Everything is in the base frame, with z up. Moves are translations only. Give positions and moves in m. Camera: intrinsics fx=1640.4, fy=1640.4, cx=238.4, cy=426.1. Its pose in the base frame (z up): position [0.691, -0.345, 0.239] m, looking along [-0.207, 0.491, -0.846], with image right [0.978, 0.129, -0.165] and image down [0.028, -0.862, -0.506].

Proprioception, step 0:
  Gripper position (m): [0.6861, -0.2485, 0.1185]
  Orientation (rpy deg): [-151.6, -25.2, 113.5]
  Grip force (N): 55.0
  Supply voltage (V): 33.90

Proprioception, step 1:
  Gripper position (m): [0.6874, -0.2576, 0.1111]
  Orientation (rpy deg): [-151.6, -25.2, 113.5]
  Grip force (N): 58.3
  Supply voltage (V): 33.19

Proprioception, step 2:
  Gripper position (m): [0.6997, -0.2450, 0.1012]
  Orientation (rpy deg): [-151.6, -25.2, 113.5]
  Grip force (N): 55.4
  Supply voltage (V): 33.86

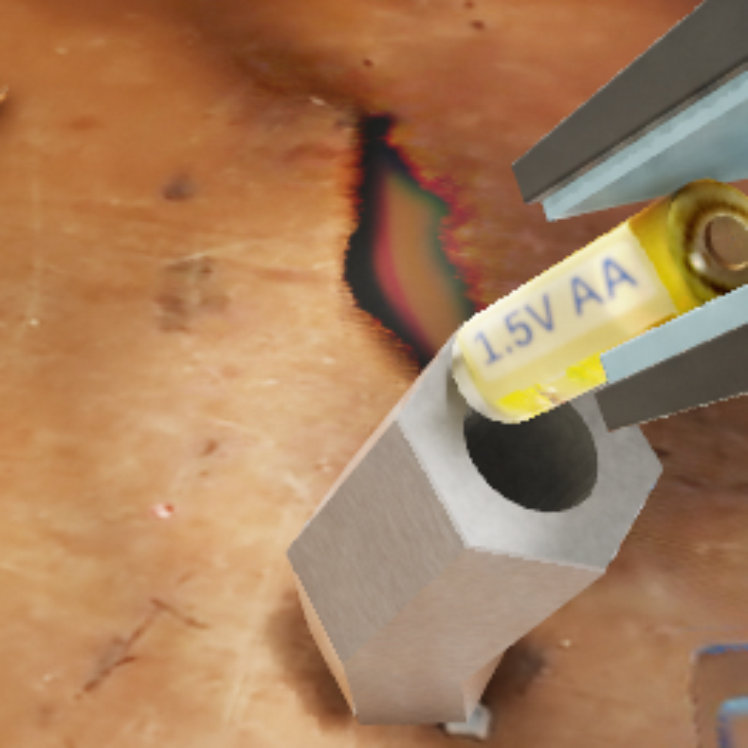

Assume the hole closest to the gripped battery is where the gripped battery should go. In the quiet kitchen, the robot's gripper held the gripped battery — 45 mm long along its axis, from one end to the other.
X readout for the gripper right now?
0.6997 m

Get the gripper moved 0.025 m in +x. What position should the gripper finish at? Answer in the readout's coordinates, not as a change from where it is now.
[0.7247, -0.2450, 0.1012]

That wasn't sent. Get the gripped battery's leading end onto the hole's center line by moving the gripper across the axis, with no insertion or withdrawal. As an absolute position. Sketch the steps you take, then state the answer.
Now at [0.6997, -0.2450, 0.1012]
Move by [0.0061, -0.0064, -0.0030]
x: 0.6997 + 0.0061 = 0.7058
y: -0.2450 - 0.0064 = -0.2514
z: 0.1012 - 0.0030 = 0.0982
Answer: [0.7058, -0.2514, 0.0982]
